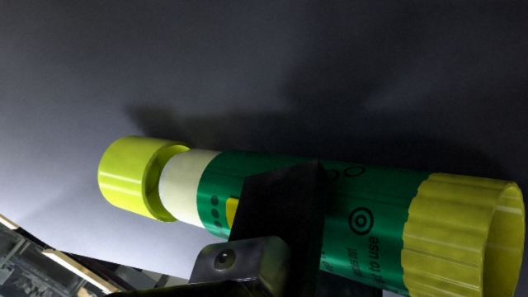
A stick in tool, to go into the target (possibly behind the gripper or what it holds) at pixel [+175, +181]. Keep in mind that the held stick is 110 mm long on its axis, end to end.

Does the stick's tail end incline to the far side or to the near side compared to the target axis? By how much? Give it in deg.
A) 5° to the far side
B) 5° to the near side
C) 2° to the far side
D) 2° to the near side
B

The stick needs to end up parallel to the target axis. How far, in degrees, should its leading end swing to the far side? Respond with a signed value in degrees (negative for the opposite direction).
-5

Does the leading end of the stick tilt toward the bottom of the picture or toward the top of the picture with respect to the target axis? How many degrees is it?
0°

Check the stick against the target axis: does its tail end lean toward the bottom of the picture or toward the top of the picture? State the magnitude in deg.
0°

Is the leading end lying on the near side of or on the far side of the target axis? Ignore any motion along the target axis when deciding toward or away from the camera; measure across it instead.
Far side

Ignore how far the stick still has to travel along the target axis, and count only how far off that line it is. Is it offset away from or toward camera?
Away

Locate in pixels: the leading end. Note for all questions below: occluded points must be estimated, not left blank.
(186, 183)

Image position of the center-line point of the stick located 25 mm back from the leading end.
(231, 193)

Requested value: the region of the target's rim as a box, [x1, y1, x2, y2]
[145, 145, 202, 218]

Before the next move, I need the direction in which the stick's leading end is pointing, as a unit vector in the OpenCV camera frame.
[-0.73, -0.08, 0.68]

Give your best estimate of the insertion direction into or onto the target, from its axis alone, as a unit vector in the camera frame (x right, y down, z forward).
[-0.77, -0.10, 0.62]

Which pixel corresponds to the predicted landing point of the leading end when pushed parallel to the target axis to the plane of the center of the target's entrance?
(179, 182)

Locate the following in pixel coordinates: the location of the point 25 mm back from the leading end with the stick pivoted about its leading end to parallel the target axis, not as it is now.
(235, 194)
